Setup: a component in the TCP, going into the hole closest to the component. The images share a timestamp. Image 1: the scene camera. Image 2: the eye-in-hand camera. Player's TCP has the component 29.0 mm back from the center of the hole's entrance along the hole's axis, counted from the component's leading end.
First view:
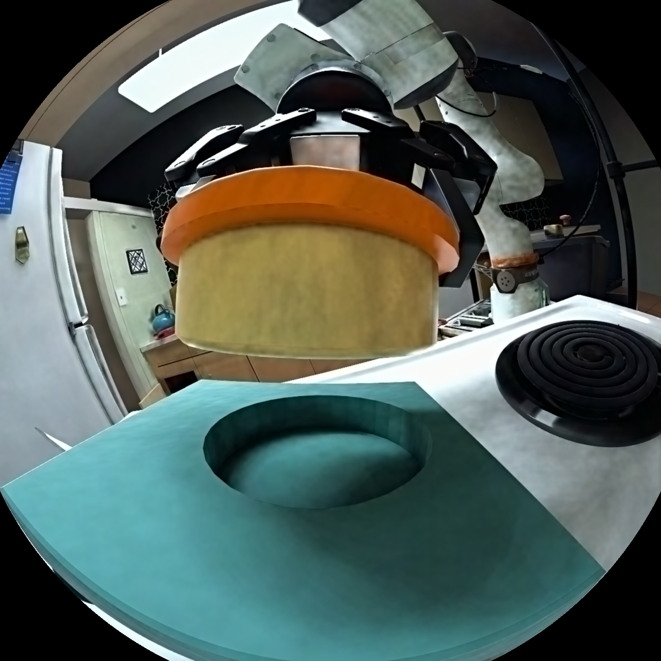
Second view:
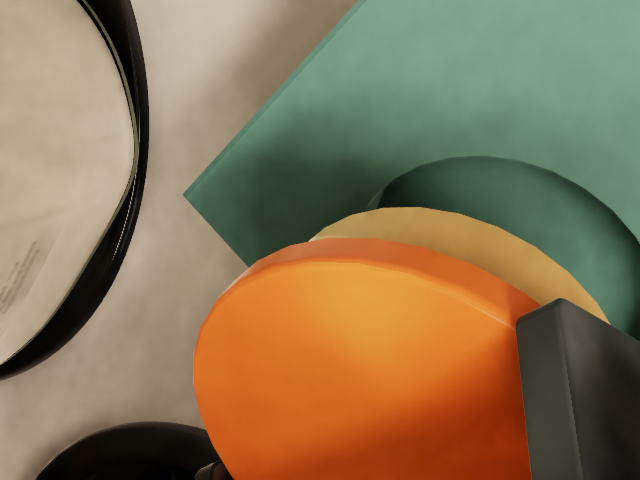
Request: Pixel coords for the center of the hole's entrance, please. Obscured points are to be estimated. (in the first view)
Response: [317, 430]

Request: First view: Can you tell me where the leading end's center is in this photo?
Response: [306, 341]

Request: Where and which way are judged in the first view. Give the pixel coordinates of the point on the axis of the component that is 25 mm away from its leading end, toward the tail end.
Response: [309, 251]

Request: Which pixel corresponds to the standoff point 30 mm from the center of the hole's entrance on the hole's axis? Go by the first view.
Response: [314, 336]

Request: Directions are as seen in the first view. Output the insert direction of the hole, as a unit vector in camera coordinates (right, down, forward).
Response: [0.01, 1.00, 0.07]

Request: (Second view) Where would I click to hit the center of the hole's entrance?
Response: [489, 304]

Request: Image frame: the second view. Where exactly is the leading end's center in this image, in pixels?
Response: [441, 359]

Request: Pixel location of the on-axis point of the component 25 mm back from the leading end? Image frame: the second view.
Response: [394, 451]

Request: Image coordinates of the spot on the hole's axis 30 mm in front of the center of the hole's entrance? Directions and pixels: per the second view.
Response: [448, 384]

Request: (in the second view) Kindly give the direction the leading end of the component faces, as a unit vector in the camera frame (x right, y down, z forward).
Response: [0.44, -0.50, 0.75]

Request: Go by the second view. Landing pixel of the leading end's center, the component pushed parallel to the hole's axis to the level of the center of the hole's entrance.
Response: [482, 284]

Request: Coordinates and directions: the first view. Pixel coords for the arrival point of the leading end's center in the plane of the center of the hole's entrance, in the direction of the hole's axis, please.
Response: [309, 437]

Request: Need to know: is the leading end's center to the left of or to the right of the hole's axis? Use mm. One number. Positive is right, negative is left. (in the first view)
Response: -2

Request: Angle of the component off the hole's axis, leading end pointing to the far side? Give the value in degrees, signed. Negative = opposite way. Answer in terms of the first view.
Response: -2

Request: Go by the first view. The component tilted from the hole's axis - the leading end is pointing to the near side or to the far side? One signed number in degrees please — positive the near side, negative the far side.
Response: 2

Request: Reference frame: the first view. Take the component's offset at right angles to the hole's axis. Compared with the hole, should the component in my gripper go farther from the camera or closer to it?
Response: It should go farther from the camera.

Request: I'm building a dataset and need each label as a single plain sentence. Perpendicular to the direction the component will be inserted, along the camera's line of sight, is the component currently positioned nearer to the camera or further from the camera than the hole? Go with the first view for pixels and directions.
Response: It is positioned nearer to the camera.
